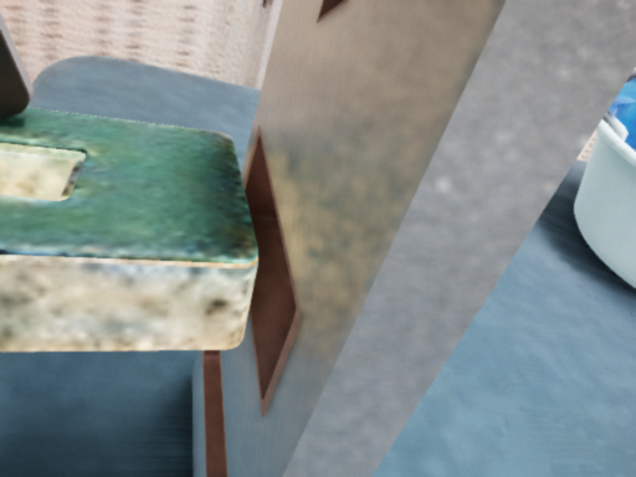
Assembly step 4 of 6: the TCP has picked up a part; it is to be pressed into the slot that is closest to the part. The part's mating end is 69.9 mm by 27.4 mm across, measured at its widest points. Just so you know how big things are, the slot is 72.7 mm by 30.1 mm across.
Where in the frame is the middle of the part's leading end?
[239, 228]

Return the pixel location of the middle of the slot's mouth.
[260, 250]

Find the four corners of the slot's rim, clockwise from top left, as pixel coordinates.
[259, 133], [296, 310], [262, 402], [239, 214]

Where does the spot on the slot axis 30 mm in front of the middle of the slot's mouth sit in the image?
[141, 237]

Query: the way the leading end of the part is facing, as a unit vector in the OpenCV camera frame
[0.95, 0.07, 0.30]

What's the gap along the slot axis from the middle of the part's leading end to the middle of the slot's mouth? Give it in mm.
4.2 mm

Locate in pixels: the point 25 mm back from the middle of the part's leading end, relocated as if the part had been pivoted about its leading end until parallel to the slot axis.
[146, 217]

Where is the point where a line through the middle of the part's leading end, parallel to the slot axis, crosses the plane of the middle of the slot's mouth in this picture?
[254, 230]

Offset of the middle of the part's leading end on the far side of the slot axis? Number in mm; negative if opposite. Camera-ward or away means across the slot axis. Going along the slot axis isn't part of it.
11.2

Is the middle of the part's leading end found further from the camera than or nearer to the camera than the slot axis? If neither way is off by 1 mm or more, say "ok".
Further

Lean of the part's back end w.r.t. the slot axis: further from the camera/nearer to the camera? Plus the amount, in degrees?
1.3° further

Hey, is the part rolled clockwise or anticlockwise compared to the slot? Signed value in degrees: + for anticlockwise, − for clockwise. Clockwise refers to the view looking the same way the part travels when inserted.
5.1

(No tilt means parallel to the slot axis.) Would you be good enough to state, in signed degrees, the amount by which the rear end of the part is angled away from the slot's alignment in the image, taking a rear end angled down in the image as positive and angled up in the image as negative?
+2.7°

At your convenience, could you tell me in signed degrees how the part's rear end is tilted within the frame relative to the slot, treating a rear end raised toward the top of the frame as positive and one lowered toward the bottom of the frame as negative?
-2.7°
